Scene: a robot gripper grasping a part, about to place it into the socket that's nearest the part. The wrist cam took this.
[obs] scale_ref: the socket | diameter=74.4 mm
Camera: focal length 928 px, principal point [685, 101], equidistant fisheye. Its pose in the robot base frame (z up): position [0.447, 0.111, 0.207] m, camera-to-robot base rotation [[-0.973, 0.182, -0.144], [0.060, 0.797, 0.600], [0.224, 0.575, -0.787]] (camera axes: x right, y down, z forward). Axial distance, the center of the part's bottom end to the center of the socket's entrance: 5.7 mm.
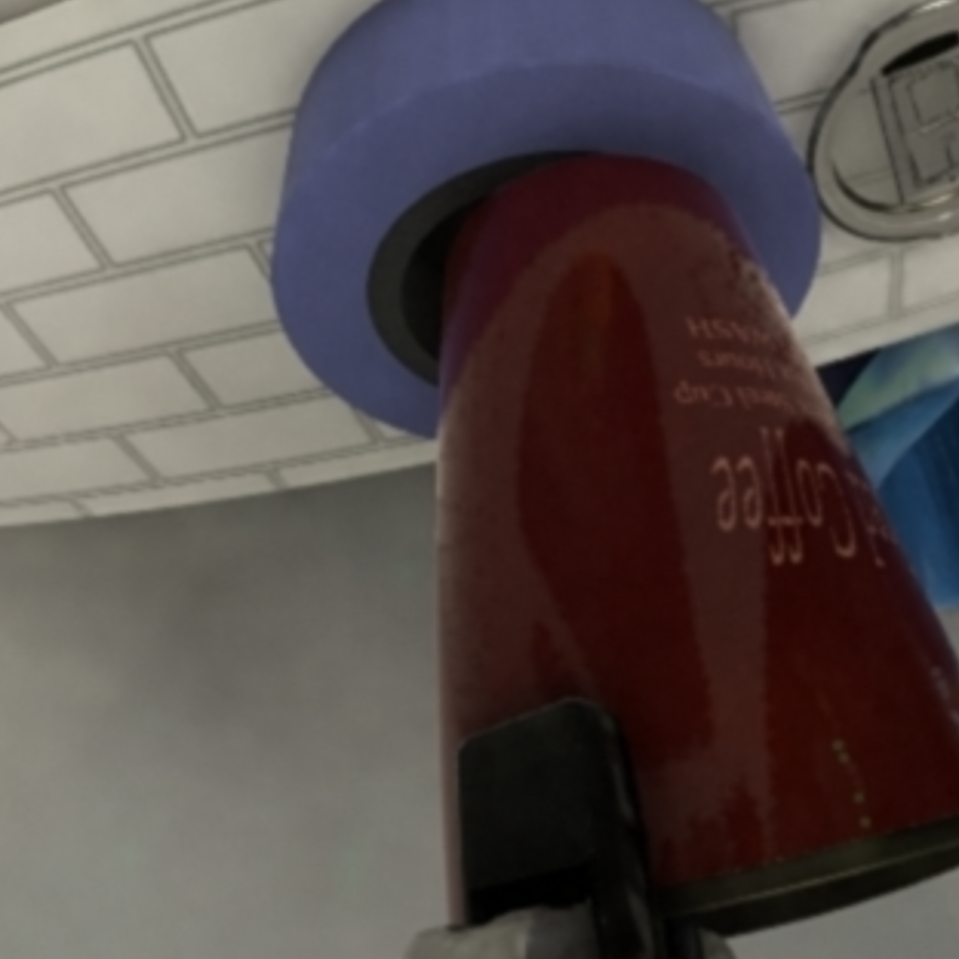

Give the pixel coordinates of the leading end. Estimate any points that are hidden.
[596, 270]
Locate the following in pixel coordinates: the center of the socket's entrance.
[553, 296]
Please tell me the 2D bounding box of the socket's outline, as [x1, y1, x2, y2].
[400, 179, 702, 389]
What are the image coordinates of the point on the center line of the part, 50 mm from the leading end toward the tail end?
[635, 448]
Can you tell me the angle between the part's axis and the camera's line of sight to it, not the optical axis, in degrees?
46 degrees
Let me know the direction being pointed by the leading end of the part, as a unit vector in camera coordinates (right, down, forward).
[-0.21, -0.56, 0.80]
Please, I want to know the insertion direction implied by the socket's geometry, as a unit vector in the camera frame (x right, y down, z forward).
[-0.22, -0.58, 0.79]
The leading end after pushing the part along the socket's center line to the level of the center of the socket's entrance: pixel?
[593, 253]
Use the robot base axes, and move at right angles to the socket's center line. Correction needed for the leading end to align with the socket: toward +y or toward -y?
+y
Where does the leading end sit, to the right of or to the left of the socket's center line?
right
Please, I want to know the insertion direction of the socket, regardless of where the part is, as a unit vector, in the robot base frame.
[0.00, 0.00, -1.00]
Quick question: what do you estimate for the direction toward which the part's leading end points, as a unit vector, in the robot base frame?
[-0.01, 0.02, -1.00]
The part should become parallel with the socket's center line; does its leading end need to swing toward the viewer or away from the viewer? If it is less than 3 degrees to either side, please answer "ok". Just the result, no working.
ok
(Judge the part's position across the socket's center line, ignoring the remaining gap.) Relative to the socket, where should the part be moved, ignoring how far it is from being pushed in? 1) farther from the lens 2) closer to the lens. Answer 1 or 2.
1
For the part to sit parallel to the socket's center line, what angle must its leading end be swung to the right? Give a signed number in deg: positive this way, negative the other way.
-1
